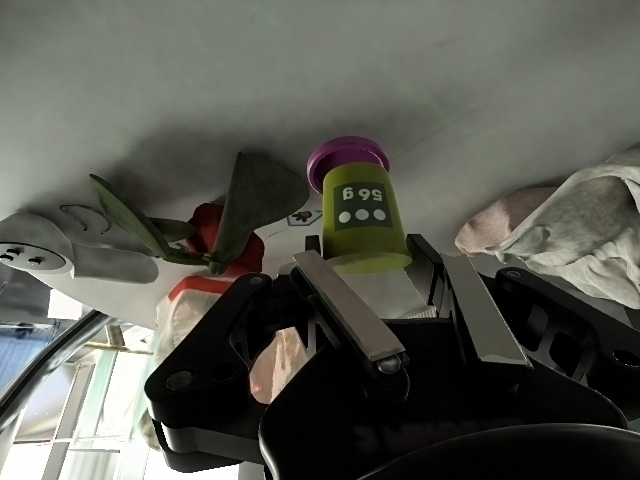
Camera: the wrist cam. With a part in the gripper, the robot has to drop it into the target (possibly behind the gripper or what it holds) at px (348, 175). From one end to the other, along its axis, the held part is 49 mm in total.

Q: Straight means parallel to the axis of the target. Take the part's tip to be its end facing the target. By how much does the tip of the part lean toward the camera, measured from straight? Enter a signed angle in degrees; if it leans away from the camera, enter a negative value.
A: 13.1°
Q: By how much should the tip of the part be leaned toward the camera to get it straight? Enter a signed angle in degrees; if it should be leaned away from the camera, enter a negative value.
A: -13.1°
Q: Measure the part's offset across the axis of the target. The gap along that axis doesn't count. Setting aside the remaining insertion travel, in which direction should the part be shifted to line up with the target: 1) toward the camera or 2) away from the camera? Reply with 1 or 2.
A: 2
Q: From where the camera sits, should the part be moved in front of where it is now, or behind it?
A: behind
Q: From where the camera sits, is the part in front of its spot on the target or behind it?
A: in front
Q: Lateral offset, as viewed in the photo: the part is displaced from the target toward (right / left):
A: Right
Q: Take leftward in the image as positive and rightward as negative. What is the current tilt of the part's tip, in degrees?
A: -2.1°
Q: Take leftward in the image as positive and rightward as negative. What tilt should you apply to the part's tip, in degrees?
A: 2.1°
